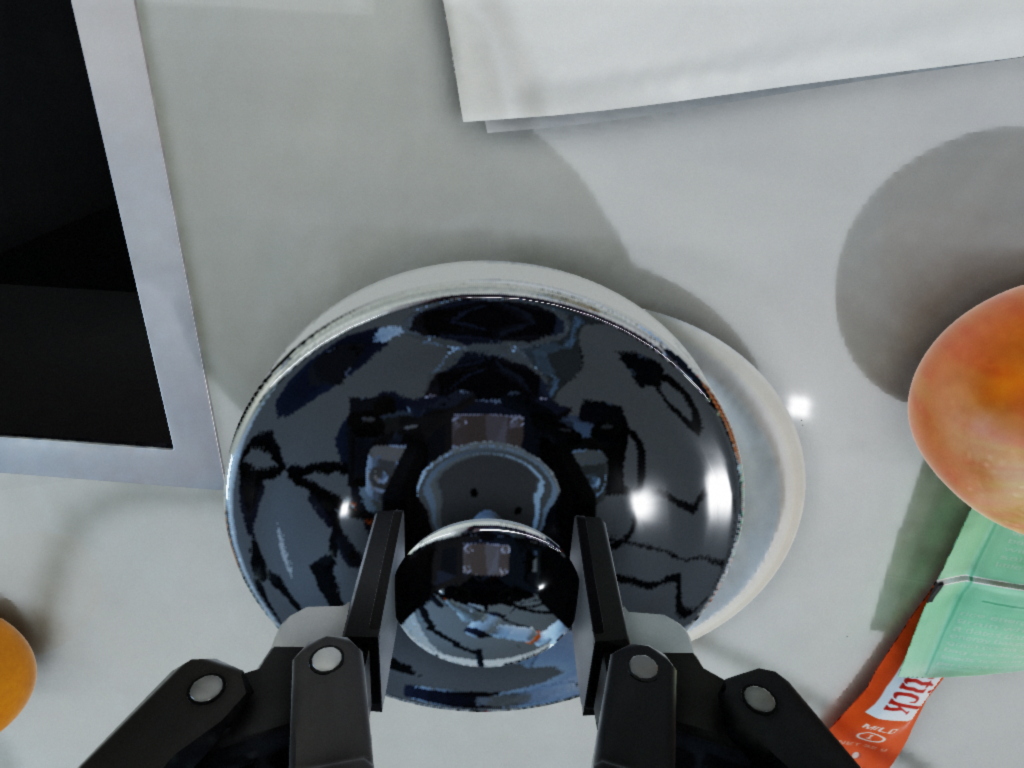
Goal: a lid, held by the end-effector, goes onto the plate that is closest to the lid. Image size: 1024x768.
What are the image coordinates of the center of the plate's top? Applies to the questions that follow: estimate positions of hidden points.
(563, 519)

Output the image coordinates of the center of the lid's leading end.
(487, 494)

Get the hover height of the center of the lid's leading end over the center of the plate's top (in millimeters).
26.2 mm

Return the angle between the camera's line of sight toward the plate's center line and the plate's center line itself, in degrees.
41°

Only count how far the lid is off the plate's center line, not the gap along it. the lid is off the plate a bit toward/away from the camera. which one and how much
toward, 30.1 mm

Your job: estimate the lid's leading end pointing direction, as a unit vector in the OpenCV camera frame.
[-0.03, -0.42, 0.91]

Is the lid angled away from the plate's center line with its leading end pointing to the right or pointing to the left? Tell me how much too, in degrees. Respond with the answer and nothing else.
left, 4°

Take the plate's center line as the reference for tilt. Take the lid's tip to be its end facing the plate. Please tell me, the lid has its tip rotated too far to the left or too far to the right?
Too far to the left.

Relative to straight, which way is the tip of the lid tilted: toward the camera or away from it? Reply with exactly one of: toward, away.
away

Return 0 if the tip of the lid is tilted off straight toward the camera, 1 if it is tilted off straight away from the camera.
1

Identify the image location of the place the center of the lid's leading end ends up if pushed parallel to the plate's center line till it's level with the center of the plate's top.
(493, 440)
